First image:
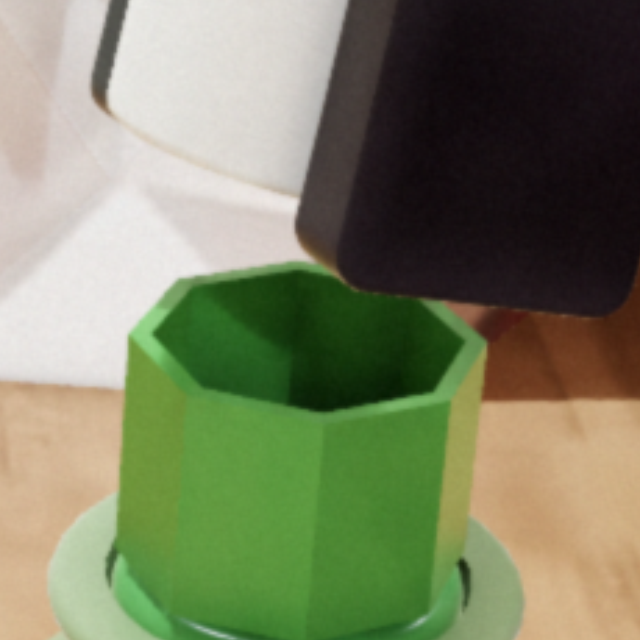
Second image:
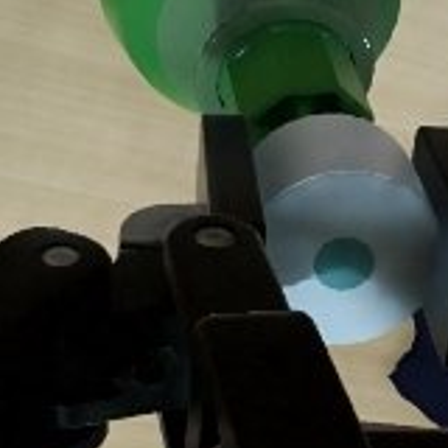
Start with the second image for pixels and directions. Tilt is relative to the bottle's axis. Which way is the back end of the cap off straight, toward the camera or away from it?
Toward the camera, by 14°.
